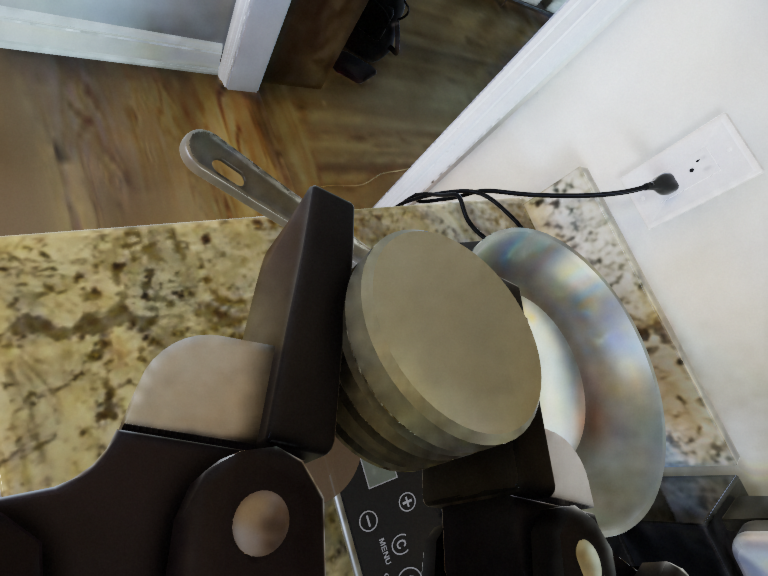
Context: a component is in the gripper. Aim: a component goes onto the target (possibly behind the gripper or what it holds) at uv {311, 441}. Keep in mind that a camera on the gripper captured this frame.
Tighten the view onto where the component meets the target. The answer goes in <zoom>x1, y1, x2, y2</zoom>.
<zoom>190, 200, 520, 530</zoom>
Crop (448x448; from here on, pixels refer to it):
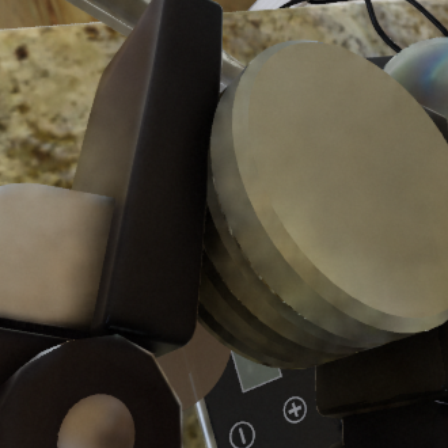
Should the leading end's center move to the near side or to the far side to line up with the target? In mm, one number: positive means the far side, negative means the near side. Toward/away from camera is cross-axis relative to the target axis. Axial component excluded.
-2.2
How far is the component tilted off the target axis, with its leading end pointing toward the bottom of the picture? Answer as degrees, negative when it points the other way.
7
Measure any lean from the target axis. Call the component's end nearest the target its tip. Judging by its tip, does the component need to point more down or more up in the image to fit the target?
up
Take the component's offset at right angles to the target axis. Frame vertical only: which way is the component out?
Toward the top
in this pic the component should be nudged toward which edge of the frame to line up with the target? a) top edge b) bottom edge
b
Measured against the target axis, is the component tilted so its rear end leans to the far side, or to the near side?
far side
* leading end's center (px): (274, 228)
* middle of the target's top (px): (164, 327)
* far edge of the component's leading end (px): (358, 208)
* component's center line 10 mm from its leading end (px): (328, 193)
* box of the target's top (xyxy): [84, 248, 234, 415]
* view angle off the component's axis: 42°
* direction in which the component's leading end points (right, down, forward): [-0.56, 0.49, 0.67]
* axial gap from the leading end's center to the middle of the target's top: 34.5 mm
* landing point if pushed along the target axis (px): (164, 273)
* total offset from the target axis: 8.3 mm
